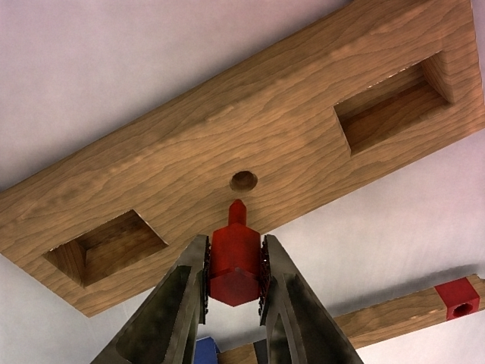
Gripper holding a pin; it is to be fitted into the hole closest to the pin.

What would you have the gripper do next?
Swing the pin's tail end 11 deg right and 5 deg to the far side, pivoting on its leading end. Shift the pin 4.1 mm right and 7.9 mm to the near side. Then slide it straight in.
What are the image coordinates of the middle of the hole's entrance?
(243, 181)
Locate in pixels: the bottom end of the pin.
(238, 201)
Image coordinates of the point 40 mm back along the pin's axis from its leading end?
(234, 279)
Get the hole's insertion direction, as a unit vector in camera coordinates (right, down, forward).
[-0.19, -0.62, 0.76]
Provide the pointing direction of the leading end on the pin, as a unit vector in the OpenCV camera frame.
[0.02, -0.60, 0.80]
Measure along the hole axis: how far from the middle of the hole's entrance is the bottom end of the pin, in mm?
1.4 mm
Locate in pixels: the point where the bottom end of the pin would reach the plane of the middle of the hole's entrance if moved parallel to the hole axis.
(237, 199)
